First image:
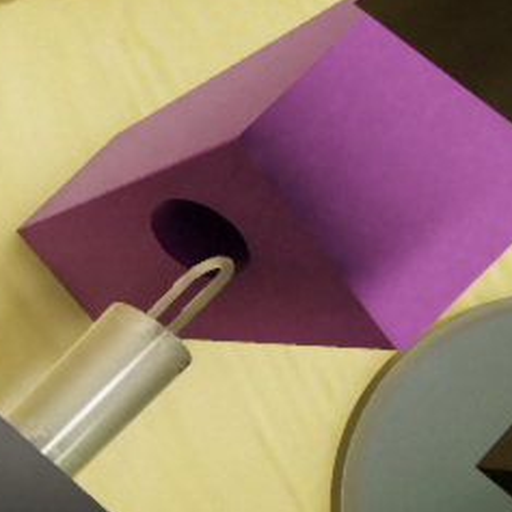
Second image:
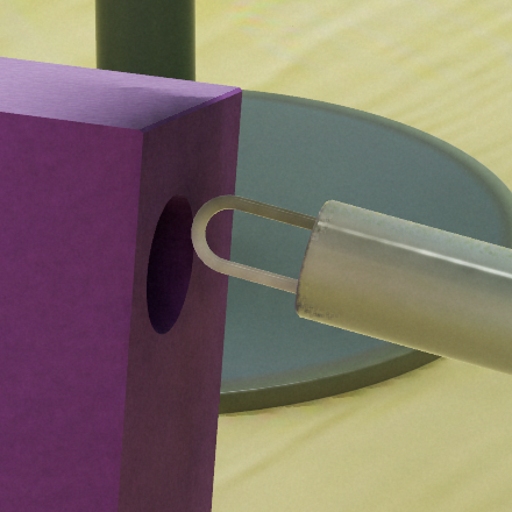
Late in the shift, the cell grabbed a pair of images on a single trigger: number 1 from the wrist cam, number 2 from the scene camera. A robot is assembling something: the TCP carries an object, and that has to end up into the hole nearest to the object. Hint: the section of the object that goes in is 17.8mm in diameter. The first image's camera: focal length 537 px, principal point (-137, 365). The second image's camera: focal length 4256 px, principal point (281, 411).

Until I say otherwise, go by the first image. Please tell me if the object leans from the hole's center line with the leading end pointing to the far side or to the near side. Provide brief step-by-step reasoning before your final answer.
If it were straight, the object would be seen about 58° from end-on
It's seen about 69° from end-on
Its back end leans 69 - 58 = 11° to the far side, so its leading end points to the near side
Answer: Near side
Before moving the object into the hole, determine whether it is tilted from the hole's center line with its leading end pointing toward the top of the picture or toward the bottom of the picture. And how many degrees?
Up, 2°
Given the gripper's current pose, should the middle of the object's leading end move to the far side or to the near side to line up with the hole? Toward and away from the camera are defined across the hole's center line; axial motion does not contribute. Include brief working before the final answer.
The first image: leading end at (224, 257), hole at (196, 240)
The second image: leading end at (192, 224), hole at (170, 264)
Let g be the gap along the axis, d the offset away from the first image's camera, and s the offset downward in the first image
s ≈ 5.9 mm
In the first image it looks -0.5 mm out along the axis: 0.85 g + 0.53 d - 0.01 s = -0.5
In the second image it looks -6.3 mm across the axis (down is positive): 0.8 d - 0.6 s = -6.3
Solving: g = 1.6 mm, d = -3.4 mm
Answer: Far side
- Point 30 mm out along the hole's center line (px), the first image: (88, 345)
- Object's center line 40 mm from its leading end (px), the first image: (73, 412)
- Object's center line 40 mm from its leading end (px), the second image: (453, 295)
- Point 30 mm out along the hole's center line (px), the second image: (365, 291)
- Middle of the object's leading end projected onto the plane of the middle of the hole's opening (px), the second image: (182, 222)
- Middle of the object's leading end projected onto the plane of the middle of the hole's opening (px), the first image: (230, 251)
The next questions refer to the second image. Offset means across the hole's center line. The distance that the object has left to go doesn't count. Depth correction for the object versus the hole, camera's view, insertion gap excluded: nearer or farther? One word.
nearer
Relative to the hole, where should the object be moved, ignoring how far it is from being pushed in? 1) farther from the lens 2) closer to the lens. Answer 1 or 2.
2
